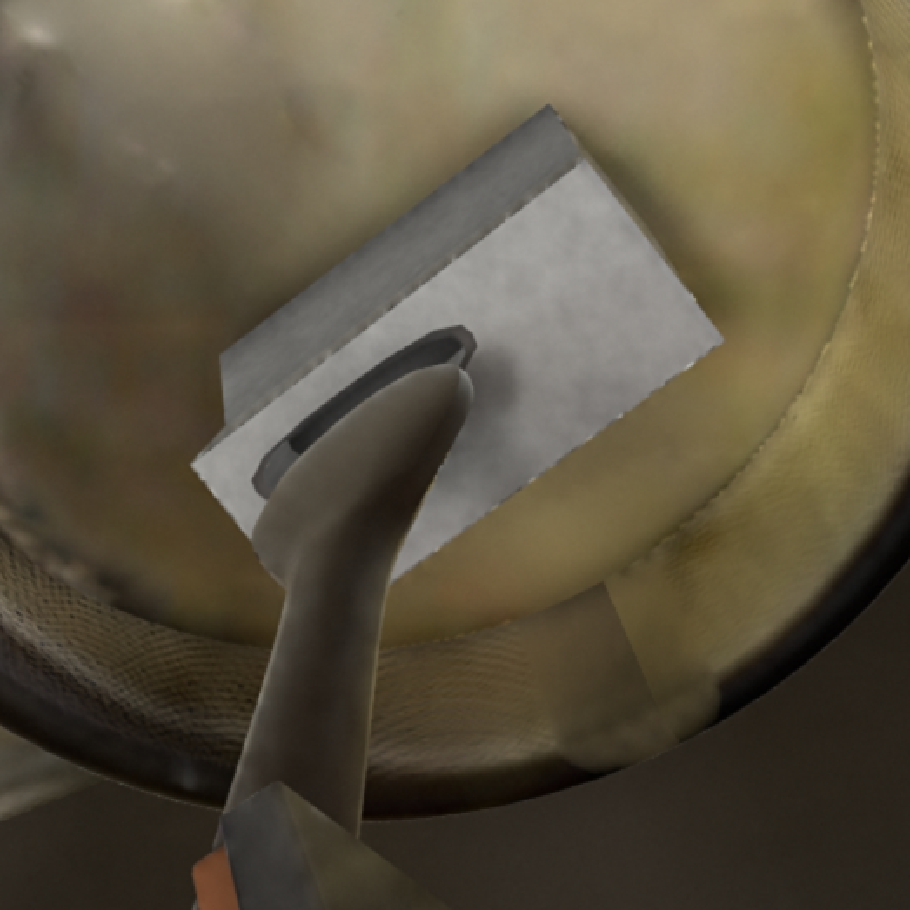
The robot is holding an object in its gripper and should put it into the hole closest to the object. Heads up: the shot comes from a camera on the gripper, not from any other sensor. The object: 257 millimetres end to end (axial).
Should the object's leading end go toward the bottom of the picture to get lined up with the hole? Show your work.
Leading end at (371, 411), hole at (362, 414)
Gap along the axis ≈ 4.4 mm
Pushed straight in, it lands at (374, 406)
Its miss has a component of 7.8 px toward the top of the picture
Scale that way ≈ 6.05 px/mm
Offset = 7.8 / 6.05 = 1.3 mm
So: Yes

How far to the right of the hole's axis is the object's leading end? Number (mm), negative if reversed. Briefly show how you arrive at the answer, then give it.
Leading end at (371, 411), hole at (362, 414)
Gap along the axis ≈ 4.4 mm
Pushed straight in, it lands at (374, 406)
Its miss has a component of 12.3 px to the right
Scale that way ≈ 6.13 px/mm
Offset = 12.3 / 6.13 = 2.0 mm
So: 2.0

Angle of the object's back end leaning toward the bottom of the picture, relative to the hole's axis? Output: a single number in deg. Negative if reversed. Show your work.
Leading end at (371, 411)
50 mm back along its center line: (349, 505)
If it were straight, that would be at (335, 483)
The difference has a component of 21.5 px toward the bottom of the picture
At about 7.46 px/mm, that's 21.5 / 7.46 = 2.9 mm
Its back end leans asin(2.9 / 50) = 3° that way, so its leading end points toward the top of the picture
So: 3

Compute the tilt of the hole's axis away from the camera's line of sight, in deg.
12 degrees

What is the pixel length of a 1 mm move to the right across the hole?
6.1

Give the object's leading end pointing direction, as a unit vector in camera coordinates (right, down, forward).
[0.10, -0.24, 0.97]

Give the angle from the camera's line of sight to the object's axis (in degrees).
15 degrees

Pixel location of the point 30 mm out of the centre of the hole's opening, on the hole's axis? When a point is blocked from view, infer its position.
(341, 453)

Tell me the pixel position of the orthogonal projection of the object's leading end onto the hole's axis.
(359, 419)
